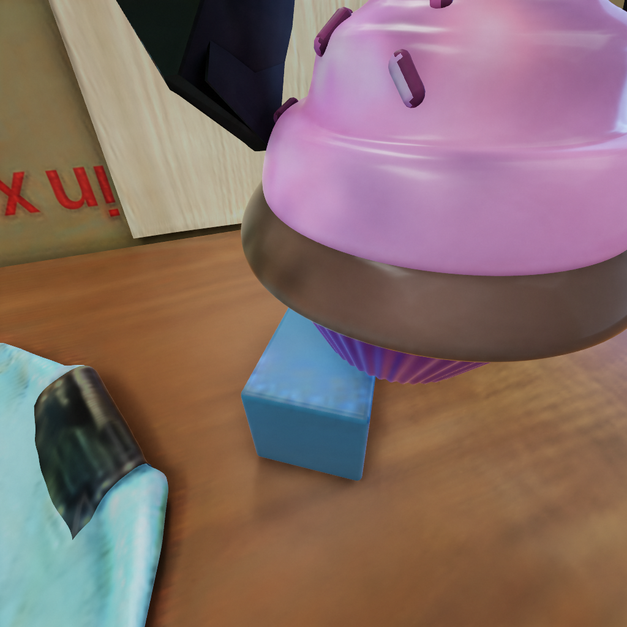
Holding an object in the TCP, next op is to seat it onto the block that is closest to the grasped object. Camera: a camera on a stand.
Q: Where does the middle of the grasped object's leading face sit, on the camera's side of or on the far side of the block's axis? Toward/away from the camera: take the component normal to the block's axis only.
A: Camera's side
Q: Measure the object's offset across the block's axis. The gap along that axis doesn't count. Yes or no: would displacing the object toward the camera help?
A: No
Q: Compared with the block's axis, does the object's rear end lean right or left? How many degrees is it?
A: Right, 1°
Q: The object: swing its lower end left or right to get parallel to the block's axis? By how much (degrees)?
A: Right, 1°
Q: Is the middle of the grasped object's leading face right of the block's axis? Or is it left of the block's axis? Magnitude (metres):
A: Right, 0.0160 m
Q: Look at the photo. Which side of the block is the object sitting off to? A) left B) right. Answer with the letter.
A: B
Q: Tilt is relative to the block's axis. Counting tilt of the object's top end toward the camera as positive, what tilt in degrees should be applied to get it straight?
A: -7°
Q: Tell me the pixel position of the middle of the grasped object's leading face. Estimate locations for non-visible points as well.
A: x=396, y=324
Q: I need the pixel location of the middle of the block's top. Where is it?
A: x=329, y=324
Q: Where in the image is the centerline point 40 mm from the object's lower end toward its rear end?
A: x=453, y=82
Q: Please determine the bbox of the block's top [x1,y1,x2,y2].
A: [237, 270, 388, 421]
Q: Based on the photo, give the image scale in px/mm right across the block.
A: 3.4
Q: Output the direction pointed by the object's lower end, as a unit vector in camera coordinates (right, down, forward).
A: [0.02, 0.72, 0.70]
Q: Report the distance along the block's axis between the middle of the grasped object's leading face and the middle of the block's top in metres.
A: 0.0170 m
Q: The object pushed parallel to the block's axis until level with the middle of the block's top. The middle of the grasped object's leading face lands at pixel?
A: x=386, y=379
